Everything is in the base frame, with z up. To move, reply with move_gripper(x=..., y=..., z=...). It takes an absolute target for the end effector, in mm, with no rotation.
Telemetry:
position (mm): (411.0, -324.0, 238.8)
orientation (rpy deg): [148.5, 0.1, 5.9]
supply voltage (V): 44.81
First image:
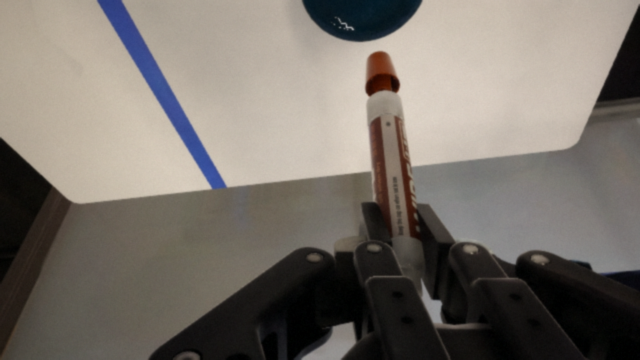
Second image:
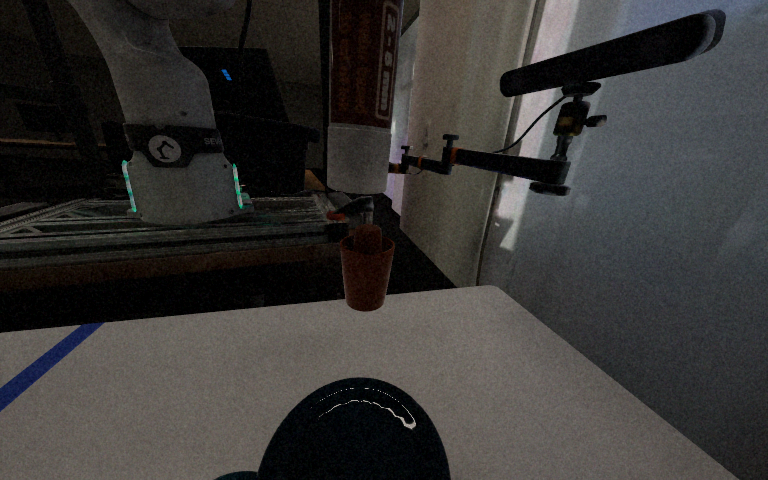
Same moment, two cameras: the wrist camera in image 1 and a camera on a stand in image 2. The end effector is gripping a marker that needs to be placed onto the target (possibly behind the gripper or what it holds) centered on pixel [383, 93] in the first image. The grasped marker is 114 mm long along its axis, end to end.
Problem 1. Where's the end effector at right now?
(411.0, -324.0, 238.8)

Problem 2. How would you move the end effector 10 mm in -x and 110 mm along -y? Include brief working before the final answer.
Now at (411.0, -324.0, 238.8)
Move by (-10.0, -110.0, 0.0)
x: 411.0 - 10.0 = 401.0
y: -324.0 - 110.0 = -434.0
z: 238.8 + 0.0 = 238.8
So: move_gripper(x=401.0, y=-434.0, z=238.8)
